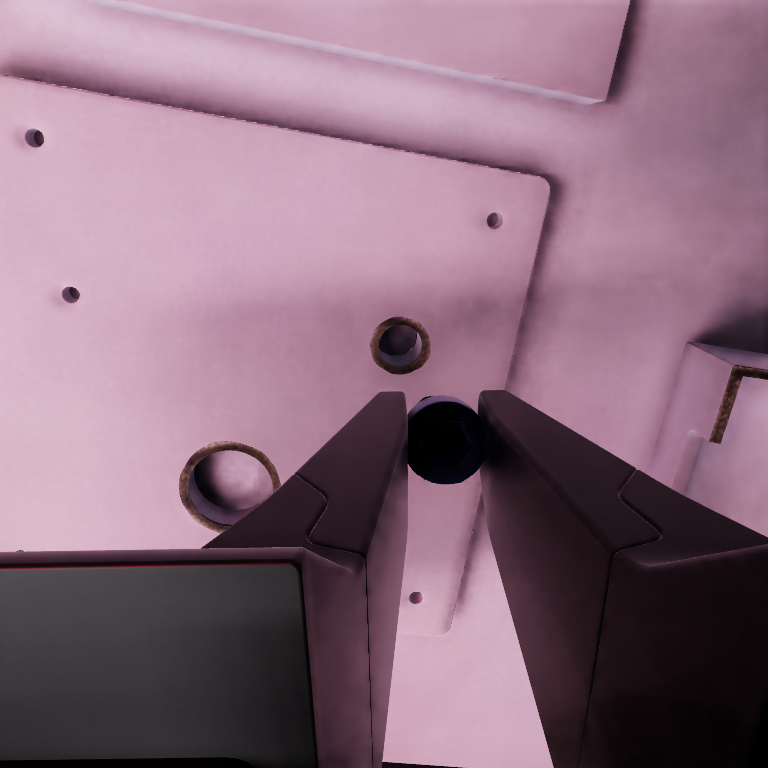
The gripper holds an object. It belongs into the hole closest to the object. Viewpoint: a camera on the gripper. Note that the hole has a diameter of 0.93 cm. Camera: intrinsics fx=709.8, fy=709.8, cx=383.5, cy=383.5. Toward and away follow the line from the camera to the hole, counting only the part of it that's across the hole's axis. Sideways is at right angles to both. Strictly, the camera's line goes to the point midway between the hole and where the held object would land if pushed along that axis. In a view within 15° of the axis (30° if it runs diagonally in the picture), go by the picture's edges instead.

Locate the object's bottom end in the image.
(433, 416)
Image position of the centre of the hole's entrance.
(400, 346)
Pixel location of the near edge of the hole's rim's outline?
(391, 326)
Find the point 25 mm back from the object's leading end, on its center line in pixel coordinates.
(444, 440)
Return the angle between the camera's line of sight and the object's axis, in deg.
9 deg
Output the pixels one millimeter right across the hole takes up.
4.7
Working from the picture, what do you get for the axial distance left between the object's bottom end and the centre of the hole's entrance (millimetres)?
23.6 mm
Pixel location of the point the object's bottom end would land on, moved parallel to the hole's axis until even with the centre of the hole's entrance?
(417, 380)
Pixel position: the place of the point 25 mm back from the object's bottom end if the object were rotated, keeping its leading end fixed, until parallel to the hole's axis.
(457, 472)
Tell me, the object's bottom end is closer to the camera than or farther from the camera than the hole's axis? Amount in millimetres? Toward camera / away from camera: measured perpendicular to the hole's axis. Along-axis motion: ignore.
farther, 8.5 mm
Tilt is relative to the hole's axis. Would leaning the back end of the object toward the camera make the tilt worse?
Yes
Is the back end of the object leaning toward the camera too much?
Yes
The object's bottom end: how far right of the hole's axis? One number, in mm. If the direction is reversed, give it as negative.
0.3
